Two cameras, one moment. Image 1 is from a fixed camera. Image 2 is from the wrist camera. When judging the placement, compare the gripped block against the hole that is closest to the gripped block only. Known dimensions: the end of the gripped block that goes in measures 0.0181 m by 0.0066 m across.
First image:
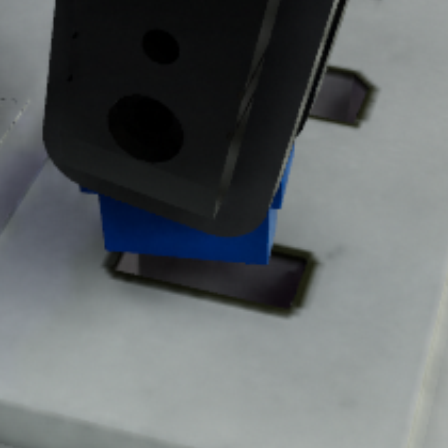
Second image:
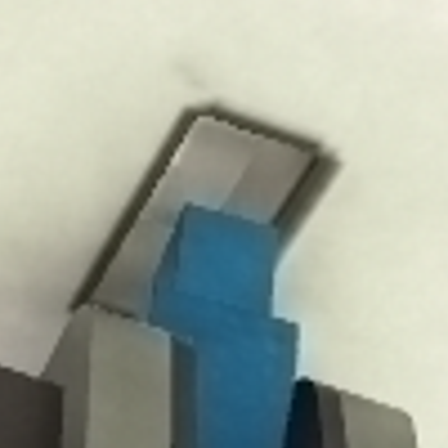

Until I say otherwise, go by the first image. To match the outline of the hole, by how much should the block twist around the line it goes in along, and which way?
Clockwise, 7.1°.
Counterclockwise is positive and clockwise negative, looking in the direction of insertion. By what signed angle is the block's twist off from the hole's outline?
+7.1°
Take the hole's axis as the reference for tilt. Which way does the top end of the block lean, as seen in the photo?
Left
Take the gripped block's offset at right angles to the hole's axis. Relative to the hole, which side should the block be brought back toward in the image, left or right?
Right
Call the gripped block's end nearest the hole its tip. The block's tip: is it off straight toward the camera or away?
Toward, by 2.2°.
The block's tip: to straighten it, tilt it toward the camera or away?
Away, by 2.2°.
